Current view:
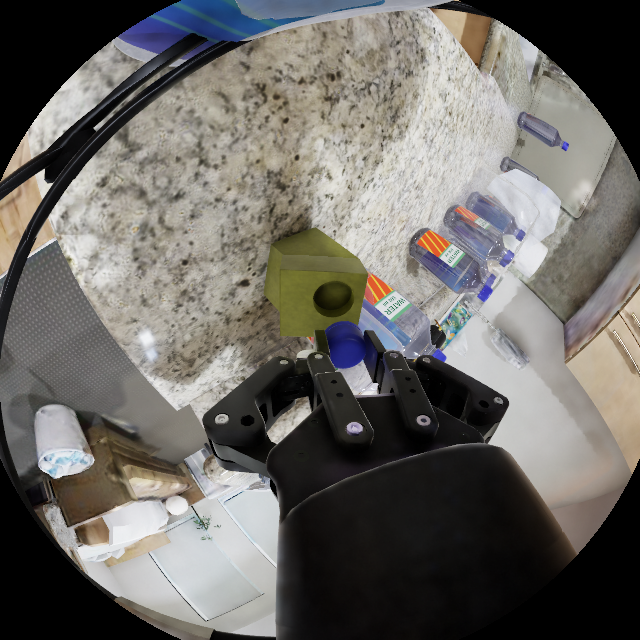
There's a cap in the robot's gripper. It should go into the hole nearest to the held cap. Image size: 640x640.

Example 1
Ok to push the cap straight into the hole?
No. Tilt the cap's tail end 3.5° away from the camera, pivoting on its leading end. Shift the cap 18.3 mm toward the camera. Then push it straight in.
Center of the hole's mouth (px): [333, 299]
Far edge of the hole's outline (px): [337, 316]
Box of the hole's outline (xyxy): [313, 281, 354, 317]
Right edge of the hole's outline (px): [354, 295]
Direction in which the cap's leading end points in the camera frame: [-0.06, -0.52, 0.85]
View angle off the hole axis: 30.9°
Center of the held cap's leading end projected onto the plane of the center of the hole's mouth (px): [337, 318]
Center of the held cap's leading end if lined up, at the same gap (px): [338, 318]
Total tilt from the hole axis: 3.6°
